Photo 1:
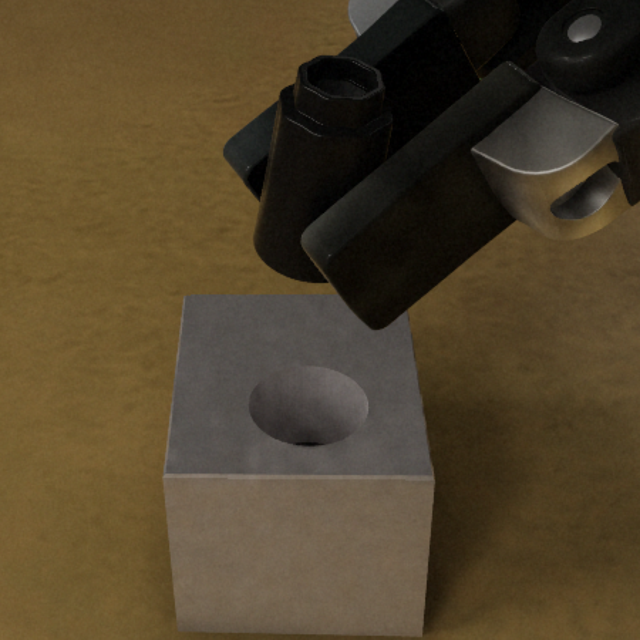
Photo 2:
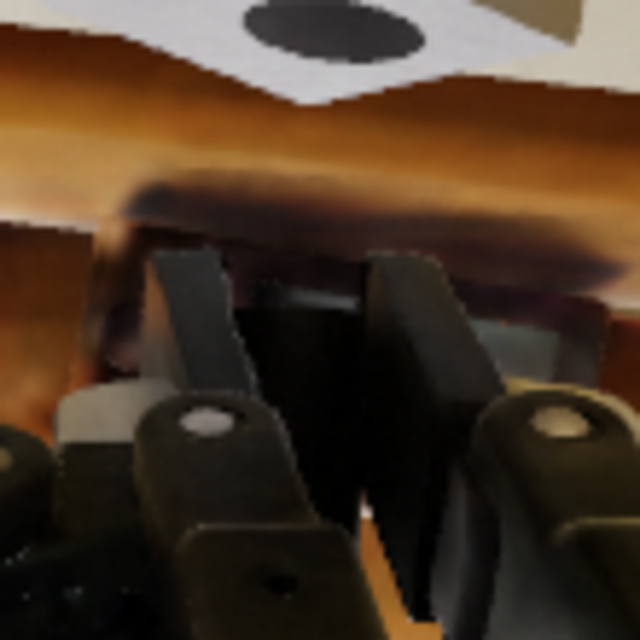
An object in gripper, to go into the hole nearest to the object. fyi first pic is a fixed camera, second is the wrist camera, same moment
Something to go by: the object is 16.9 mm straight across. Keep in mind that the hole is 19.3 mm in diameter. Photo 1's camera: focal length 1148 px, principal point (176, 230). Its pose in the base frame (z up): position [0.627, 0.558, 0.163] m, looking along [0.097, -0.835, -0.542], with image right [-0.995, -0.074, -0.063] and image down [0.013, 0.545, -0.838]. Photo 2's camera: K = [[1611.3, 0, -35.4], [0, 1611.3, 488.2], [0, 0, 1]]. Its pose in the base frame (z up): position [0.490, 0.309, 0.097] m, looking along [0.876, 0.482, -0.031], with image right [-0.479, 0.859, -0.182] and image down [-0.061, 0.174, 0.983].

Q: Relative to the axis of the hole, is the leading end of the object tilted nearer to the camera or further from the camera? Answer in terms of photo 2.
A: further
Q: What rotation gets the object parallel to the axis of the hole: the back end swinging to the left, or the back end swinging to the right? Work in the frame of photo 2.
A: left
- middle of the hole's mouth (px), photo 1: (308, 404)
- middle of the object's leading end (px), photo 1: (310, 245)
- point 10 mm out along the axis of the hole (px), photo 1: (308, 356)
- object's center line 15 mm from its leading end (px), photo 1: (325, 163)
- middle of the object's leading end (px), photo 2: (284, 321)
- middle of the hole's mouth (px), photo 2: (332, 32)
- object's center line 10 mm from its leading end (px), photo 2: (284, 415)
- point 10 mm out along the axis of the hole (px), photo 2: (316, 124)
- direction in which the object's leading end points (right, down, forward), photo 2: [0.02, -0.99, 0.10]
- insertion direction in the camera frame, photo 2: [0.18, -0.98, 0.03]
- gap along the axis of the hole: 31 mm
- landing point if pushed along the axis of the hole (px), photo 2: (336, 32)
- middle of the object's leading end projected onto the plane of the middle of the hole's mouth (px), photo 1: (310, 405)
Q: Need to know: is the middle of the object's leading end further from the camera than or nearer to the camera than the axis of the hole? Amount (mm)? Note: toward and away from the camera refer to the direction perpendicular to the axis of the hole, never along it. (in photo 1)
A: 0 mm
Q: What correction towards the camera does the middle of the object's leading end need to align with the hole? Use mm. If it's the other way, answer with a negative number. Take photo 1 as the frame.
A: 0
